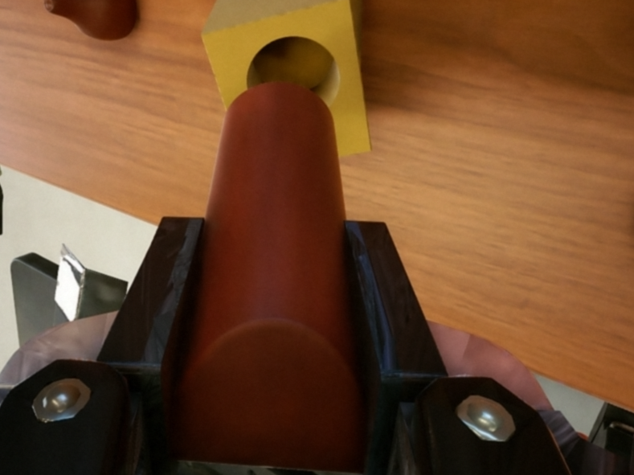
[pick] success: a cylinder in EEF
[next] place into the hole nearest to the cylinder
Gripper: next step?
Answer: Swing the cylinder's tail end 4° nearer to the camera, pivoting on its leading end. Move the cylinder 3.5 mm to the right and 2.1 mm further from the camera. Then slide it straight in.
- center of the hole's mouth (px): [292, 82]
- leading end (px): [278, 131]
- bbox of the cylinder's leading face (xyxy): [222, 80, 334, 175]
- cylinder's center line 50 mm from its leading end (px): [272, 301]
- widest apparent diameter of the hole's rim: 93 px
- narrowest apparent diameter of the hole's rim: 87 px
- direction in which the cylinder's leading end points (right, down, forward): [0.05, -0.66, 0.75]
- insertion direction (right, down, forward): [0.06, -0.60, 0.80]
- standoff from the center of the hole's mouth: 34.0 mm
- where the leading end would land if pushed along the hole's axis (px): [281, 75]
